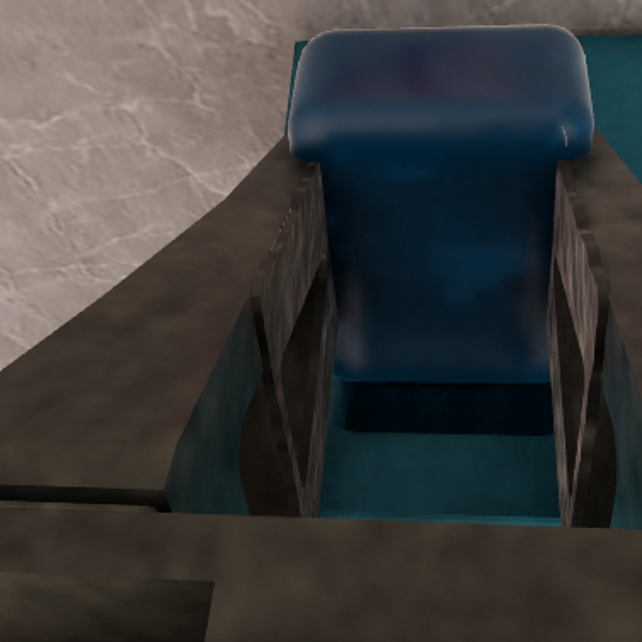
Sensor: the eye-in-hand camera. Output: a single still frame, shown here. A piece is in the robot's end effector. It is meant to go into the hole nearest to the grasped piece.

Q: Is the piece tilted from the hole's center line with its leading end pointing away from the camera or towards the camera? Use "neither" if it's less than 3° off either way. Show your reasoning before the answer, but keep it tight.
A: If it were straight, the piece would be seen about 30° from end-on
It's seen about 41° from end-on
Its back end leans 41 - 30 = 11° away from the camera, so its leading end points towards the camera
Final answer: towards
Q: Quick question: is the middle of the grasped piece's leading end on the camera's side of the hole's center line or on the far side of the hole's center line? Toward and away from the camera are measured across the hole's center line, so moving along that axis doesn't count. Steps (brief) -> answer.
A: Leading end at (444, 338), hole at (448, 364)
Gap along the axis ≈ 5.0 mm
Pushed straight in, it lands at (445, 355)
Its miss has a component of 9.5 px away from the camera
Scale that way ≈ 5.78 px/mm
Offset = 9.5 / 5.78 = 1.6 mm
Final answer: far side
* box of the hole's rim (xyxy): [321, 299, 577, 436]
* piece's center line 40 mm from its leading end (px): (440, 126)
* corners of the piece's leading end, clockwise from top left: (338, 291), (554, 291), (562, 390), (329, 387)
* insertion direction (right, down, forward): [0.09, 0.58, 0.81]
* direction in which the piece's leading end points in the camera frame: [0.08, 0.72, 0.69]
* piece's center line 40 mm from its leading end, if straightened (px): (439, 171)
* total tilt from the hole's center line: 11°
